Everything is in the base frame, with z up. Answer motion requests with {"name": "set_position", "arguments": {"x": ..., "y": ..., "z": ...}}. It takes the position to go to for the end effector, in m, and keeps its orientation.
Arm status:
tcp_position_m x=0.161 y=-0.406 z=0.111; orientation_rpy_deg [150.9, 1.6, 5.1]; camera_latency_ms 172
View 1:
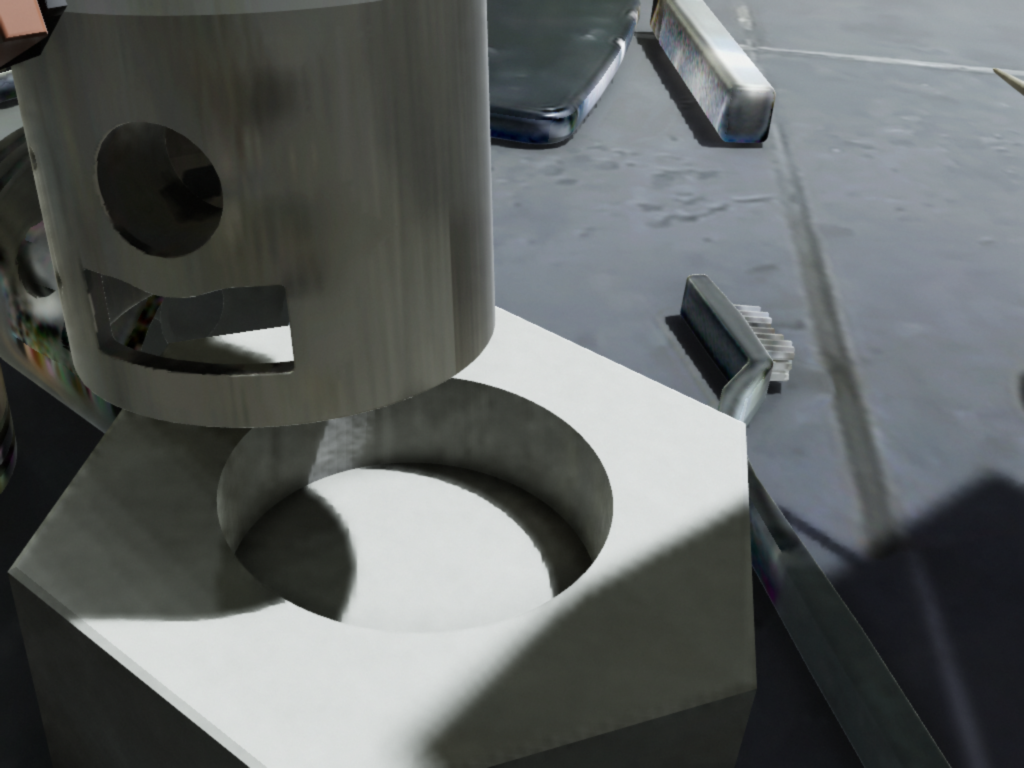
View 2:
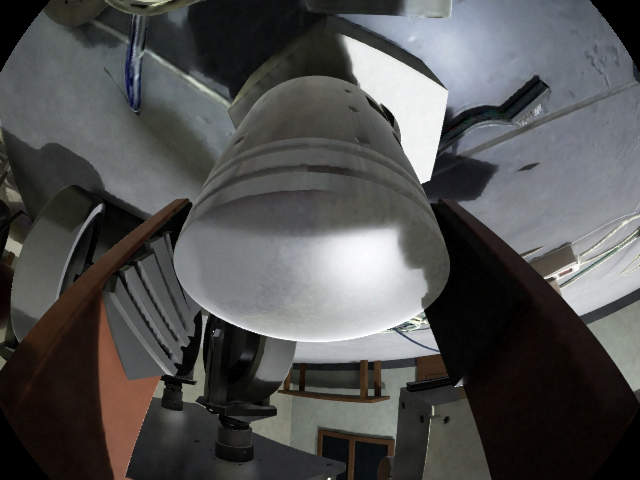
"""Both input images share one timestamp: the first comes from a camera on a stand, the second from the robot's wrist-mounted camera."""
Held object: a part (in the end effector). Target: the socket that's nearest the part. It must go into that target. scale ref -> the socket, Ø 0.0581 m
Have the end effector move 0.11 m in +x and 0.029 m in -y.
{"name": "set_position", "arguments": {"x": 0.271, "y": -0.435, "z": 0.111}}
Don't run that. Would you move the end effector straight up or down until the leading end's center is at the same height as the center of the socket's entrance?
{"name": "set_position", "arguments": {"x": 0.161, "y": -0.406, "z": 0.087}}
